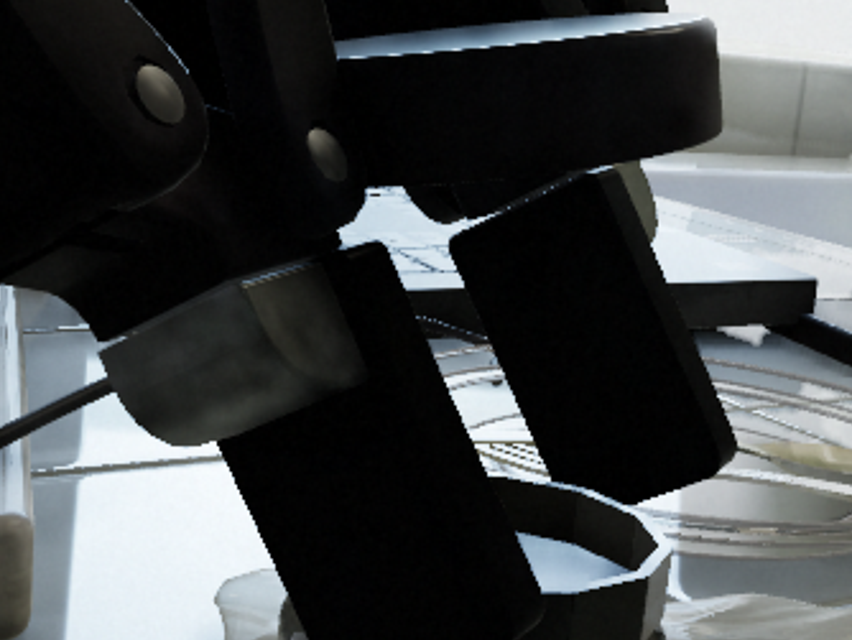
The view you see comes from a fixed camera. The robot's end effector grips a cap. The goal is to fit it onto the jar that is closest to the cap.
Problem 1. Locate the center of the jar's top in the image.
(487, 525)

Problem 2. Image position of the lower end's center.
(494, 151)

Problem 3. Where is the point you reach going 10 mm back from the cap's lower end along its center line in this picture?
(483, 46)

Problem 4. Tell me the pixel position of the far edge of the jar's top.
(491, 471)

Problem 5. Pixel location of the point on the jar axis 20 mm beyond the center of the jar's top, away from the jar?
(506, 336)

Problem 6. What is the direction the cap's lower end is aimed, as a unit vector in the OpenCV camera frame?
[0.09, 0.95, 0.28]

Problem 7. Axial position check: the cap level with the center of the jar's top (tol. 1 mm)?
no

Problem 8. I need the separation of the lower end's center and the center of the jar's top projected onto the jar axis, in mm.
38.2 mm

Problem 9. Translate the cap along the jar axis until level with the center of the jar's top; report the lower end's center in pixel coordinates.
(457, 521)

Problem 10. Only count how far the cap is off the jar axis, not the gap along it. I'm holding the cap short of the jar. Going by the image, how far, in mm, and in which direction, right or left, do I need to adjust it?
3.0 mm, right

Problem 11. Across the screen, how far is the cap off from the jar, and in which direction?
3.0 mm to the left

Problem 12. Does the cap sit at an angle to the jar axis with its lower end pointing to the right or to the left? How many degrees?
right, 11.8°

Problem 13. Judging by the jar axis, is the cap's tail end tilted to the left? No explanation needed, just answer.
yes
